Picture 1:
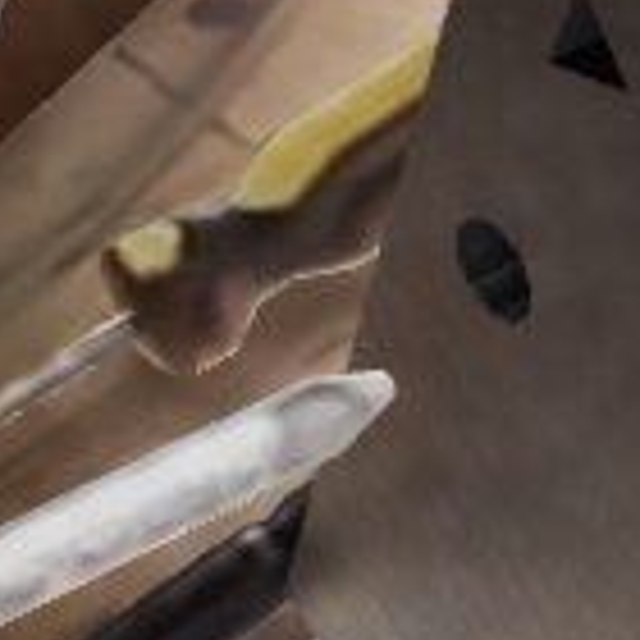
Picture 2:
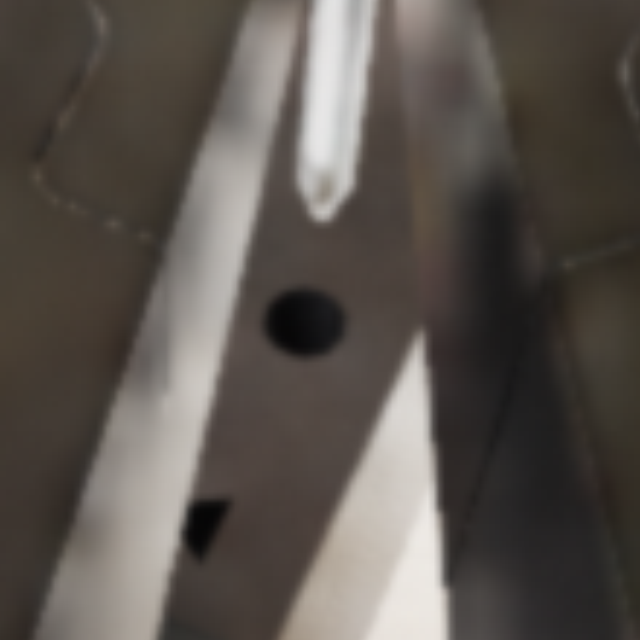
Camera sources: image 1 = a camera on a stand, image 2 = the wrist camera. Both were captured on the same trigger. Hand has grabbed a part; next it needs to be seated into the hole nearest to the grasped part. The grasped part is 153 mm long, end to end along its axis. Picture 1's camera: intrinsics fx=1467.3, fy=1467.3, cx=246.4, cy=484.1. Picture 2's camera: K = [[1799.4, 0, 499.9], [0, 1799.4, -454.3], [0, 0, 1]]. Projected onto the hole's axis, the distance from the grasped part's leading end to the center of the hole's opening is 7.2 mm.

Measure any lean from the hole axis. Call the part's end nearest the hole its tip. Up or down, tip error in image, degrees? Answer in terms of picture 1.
Down 3°
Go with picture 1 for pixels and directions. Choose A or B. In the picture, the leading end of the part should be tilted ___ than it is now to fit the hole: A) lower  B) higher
B
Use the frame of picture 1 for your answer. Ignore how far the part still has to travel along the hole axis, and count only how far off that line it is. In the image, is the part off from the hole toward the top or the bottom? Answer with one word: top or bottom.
bottom
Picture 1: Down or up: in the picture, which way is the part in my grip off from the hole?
down
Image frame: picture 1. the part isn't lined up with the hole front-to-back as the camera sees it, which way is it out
back, away from the camera
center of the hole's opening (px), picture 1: (492, 270)
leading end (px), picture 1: (387, 385)
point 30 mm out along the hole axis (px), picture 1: (9, 531)
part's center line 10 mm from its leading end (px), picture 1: (235, 457)
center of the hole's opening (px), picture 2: (305, 322)
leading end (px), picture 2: (321, 211)
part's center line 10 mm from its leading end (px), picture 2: (332, 127)
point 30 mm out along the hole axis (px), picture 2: (339, 35)
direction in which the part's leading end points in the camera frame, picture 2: [-0.14, 0.83, 0.54]
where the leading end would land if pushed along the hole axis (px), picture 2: (313, 273)
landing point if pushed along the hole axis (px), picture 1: (488, 329)
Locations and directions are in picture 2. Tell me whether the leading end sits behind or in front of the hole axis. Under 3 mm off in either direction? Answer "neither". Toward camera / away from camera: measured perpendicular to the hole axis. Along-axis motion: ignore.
behind
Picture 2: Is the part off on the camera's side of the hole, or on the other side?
the other side
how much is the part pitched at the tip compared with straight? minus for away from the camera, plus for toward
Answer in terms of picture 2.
-5°
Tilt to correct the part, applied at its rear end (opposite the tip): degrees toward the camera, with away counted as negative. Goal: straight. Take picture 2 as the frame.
-5°
